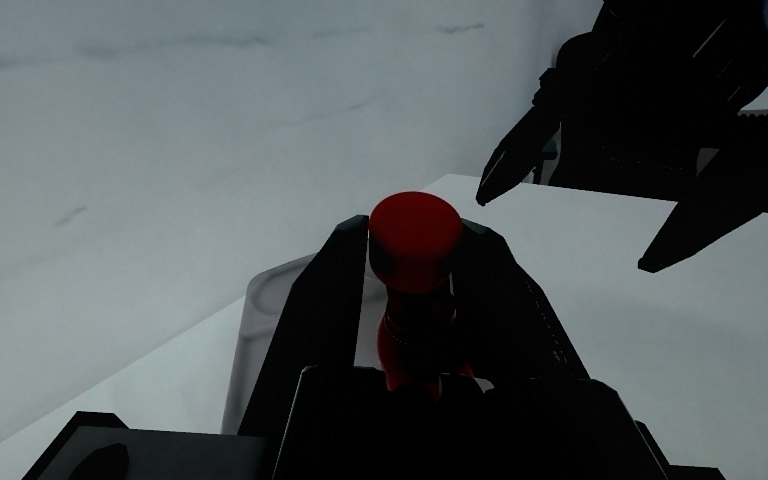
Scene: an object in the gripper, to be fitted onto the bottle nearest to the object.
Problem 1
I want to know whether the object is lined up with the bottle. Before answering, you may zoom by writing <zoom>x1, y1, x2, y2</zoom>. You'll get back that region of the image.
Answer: <zoom>340, 170, 470, 300</zoom>
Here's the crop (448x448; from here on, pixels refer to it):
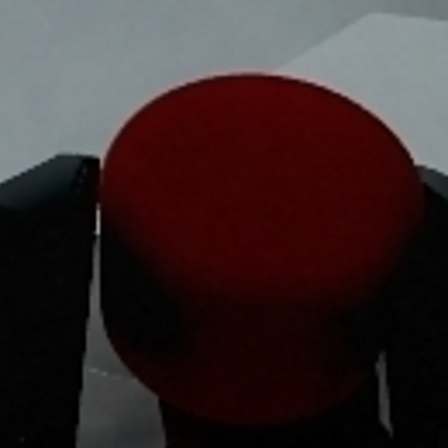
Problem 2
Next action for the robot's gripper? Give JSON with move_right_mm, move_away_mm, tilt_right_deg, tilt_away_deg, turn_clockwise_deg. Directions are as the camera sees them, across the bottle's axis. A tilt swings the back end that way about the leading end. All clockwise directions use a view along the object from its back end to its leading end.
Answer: {"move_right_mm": 1.7, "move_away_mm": -0.5, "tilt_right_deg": -10, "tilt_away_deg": 18, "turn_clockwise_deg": 0}
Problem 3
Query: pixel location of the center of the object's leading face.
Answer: (243, 302)
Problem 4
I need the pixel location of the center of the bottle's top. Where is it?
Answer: (266, 359)
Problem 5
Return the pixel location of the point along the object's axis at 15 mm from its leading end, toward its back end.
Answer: (258, 207)
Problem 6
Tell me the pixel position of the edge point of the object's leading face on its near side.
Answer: (248, 427)
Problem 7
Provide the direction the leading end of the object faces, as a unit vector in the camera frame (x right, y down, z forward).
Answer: [-0.03, 0.65, 0.76]
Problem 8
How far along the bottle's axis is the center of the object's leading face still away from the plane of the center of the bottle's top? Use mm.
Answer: 7.7 mm
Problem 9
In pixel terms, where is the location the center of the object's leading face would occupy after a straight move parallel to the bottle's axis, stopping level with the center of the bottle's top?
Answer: (250, 358)
